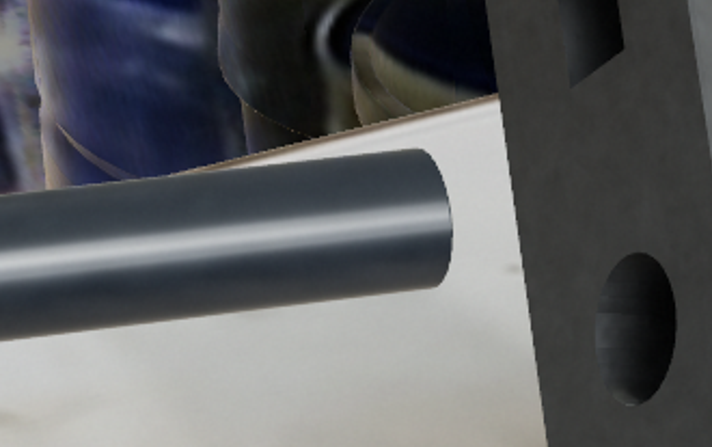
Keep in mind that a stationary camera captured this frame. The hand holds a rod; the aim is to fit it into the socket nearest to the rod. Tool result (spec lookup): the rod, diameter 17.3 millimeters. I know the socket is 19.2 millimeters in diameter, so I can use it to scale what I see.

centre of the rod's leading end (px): (425, 218)

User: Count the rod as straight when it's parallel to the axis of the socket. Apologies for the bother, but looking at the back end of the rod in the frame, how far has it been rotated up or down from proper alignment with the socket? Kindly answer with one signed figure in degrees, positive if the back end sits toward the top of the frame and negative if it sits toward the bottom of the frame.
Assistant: -10°

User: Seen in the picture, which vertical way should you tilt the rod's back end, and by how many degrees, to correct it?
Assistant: Up, 10°
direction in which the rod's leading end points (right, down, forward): [0.92, -0.12, 0.37]
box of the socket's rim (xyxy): [594, 252, 676, 405]
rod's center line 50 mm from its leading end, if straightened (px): (58, 192)
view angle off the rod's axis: 68°
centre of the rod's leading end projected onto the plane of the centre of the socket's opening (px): (635, 232)
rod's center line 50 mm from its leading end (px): (39, 263)

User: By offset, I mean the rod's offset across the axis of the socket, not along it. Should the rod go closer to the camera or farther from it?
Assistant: Closer

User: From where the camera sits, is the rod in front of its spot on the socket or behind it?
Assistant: behind
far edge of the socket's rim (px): (594, 325)

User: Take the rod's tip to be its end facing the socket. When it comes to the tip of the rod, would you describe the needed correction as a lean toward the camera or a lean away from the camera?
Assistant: Away

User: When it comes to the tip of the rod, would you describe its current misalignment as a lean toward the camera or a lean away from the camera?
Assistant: Toward

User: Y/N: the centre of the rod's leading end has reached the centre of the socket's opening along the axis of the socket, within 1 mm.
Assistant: no
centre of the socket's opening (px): (635, 329)
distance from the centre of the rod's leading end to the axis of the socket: 12.1 mm
